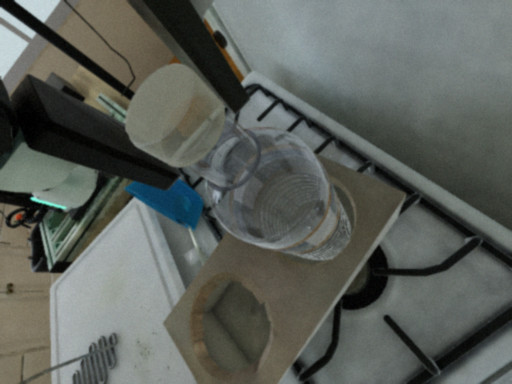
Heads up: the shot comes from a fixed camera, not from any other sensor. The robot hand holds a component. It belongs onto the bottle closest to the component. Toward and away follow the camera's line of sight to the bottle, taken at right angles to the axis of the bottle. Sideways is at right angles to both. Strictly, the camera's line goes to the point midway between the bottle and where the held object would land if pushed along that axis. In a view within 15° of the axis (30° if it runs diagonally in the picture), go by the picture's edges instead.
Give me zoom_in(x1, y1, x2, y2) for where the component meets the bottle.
zoom_in(130, 80, 260, 210)
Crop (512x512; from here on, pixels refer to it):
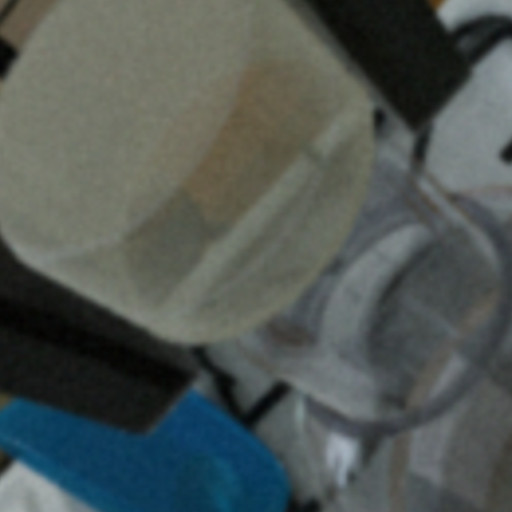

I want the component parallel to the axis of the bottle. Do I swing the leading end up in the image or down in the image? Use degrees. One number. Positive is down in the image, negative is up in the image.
1
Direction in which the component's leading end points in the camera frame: [0.42, 0.26, 0.87]
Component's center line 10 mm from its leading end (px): (140, 118)

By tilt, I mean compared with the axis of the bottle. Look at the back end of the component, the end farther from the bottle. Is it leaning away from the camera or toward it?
Toward it

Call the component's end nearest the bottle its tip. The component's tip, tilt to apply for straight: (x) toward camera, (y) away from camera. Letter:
x
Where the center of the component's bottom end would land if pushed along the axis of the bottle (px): (322, 259)
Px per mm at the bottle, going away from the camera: 7.2
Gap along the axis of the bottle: 11.8 mm

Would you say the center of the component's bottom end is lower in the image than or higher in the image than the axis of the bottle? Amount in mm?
0.5 mm lower

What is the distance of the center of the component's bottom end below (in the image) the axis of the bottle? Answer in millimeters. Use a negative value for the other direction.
0.5
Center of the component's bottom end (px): (234, 189)
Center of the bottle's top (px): (329, 258)
